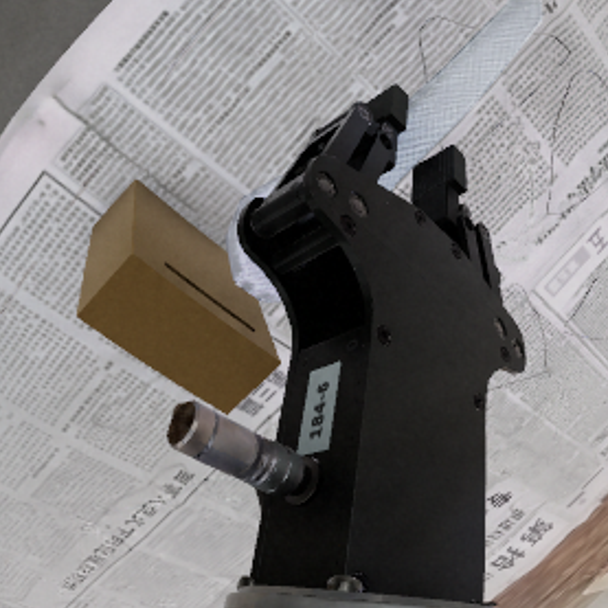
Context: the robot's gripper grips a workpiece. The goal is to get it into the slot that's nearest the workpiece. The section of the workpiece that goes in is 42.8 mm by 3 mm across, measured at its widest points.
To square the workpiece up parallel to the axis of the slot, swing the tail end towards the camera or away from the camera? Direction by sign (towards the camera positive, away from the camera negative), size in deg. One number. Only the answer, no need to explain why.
-6
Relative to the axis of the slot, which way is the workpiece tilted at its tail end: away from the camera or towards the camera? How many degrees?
6° towards
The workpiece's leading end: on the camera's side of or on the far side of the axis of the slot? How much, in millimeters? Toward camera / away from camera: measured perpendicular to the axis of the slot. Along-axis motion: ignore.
Hard to tell from this view: somewhere between 5.0 mm to the far side and 17.0 mm to the far side. I'd look again from closer, or from another side.
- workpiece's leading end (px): (247, 292)
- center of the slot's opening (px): (211, 299)
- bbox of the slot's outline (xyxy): [164, 260, 256, 333]
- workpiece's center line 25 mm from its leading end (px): (294, 245)
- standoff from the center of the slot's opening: 9.3 mm
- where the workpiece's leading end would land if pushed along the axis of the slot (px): (230, 309)
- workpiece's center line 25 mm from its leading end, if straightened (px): (295, 244)
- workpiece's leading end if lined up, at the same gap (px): (229, 281)
